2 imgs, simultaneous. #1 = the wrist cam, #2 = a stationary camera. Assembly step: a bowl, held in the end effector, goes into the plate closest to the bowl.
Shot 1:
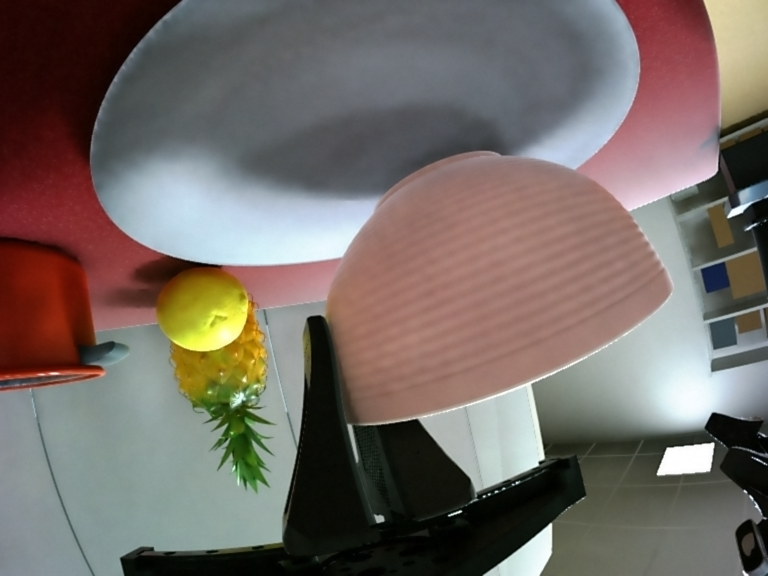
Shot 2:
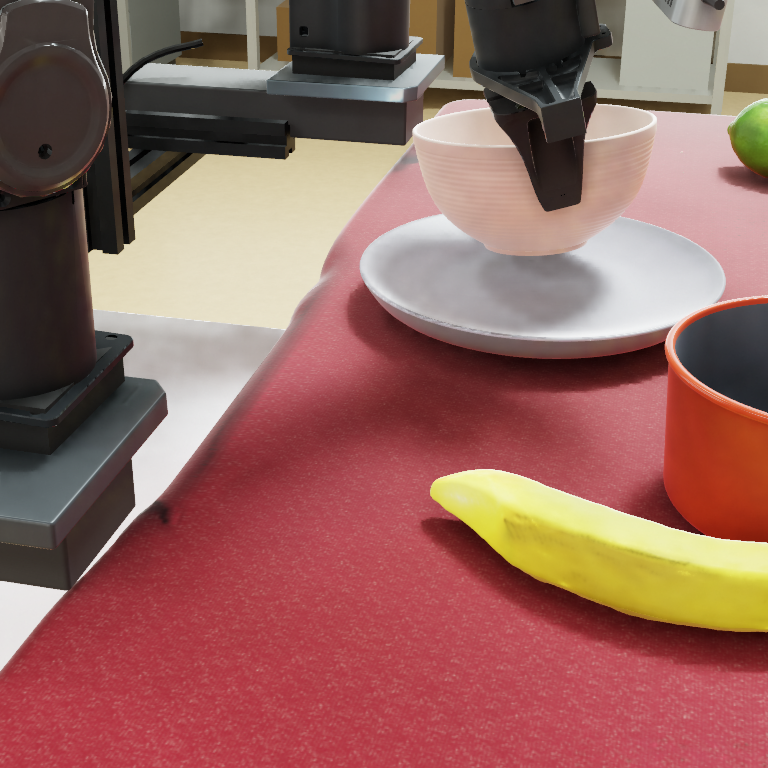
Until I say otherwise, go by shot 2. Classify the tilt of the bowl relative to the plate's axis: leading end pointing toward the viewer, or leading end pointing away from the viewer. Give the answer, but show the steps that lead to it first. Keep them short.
Leading end at (536, 243)
30 mm back along its center line: (534, 196)
If it were straight, that would be at (538, 197)
The difference has a component of 1.5 px away from the viewer
At about 0.51 px/mm, that's 1.5 / 0.51 = 2.9 mm
Its rear end leans asin(2.9 / 30) = 6° that way, so its leading end points toward the viewer
Answer: Toward
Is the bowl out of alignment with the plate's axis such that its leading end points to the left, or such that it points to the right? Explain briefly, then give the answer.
Leading end at (536, 243)
30 mm back along its center line: (534, 196)
If it were straight, that would be at (538, 197)
The difference has a component of 4.9 px to the left
At about 1.63 px/mm, that's 4.9 / 1.63 = 3.0 mm
Its rear end leans asin(3.0 / 30) = 6° that way, so its leading end points to the right
Answer: Right
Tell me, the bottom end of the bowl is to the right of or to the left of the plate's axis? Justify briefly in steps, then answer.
Leading end at (536, 243), plate at (540, 264)
Gap along the axis ≈ 4.2 mm
Pushed straight in, it lands at (535, 249)
Its miss has a component of 5.6 px to the left
Scale that way ≈ 1.63 px/mm
Offset = 5.6 / 1.63 = 3.4 mm
Answer: Left
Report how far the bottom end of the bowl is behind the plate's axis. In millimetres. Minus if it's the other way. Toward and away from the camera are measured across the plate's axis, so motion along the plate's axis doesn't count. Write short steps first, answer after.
Shot 2: leading end at (536, 243), plate at (540, 264)
Shot 1: leading end at (440, 190), plate at (384, 184)
Let g be the gap along the axis, d the offset away from shot 2's camera, and s the offset to the right in shot 2
s ≈ -3.4 mm
In shot 2 it looks 13.2 mm out along the axis: 0.93 g + 0.36 d = 13.2
In shot 1 it looks 23.2 mm across the axis (right is positive): 0.81 d - 0.59 s = 23.2
Solving: g = 4.1 mm, d = 26.2 mm
Answer: +26.2
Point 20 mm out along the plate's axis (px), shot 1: (396, 228)
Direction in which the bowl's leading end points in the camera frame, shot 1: [-0.36, -0.92, 0.17]
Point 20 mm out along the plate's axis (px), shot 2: (542, 233)
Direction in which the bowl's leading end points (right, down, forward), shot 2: [0.08, 0.94, 0.34]
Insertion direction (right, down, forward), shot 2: [-0.01, 0.90, 0.44]
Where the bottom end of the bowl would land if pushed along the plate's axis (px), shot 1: (437, 182)
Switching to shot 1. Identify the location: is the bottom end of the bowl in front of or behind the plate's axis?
Behind
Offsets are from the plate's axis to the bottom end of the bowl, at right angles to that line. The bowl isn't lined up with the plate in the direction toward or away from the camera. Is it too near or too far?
Too far
